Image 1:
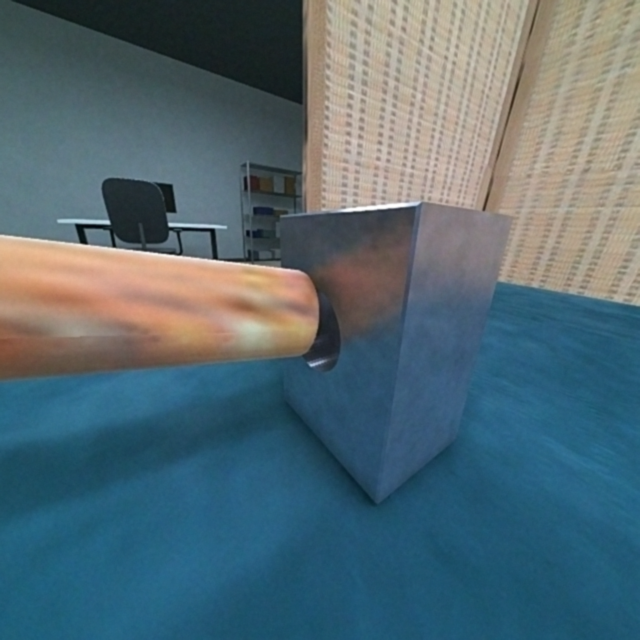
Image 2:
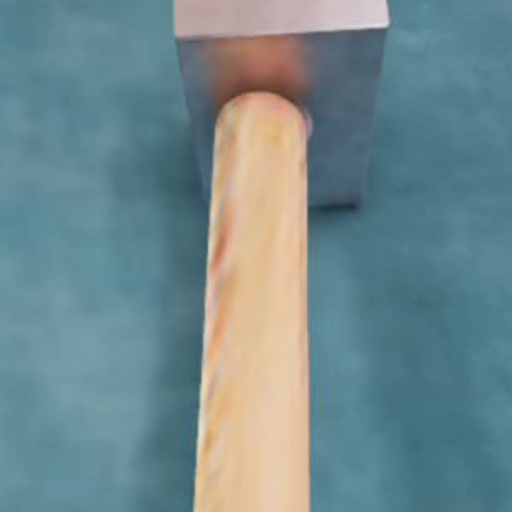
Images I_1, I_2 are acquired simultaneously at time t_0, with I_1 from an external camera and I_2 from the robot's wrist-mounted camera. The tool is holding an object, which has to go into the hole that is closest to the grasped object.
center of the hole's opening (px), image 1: (312, 330)
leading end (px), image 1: (298, 314)
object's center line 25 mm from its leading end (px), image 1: (210, 312)
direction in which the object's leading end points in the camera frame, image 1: [0.84, 0.00, 0.54]
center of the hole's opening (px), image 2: (265, 129)
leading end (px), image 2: (260, 128)
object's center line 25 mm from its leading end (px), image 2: (259, 194)
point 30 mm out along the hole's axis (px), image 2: (272, 217)
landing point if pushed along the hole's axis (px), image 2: (259, 116)
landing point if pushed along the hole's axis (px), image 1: (310, 311)

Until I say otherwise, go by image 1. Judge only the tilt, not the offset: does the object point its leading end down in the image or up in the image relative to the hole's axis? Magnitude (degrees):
10° down

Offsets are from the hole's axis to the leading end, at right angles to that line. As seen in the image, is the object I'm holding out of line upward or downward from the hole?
upward

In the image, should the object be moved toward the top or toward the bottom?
Bottom

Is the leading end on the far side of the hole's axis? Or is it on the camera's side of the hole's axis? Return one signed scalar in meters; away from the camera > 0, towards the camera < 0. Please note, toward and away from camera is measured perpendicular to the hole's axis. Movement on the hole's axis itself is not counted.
-0.0007
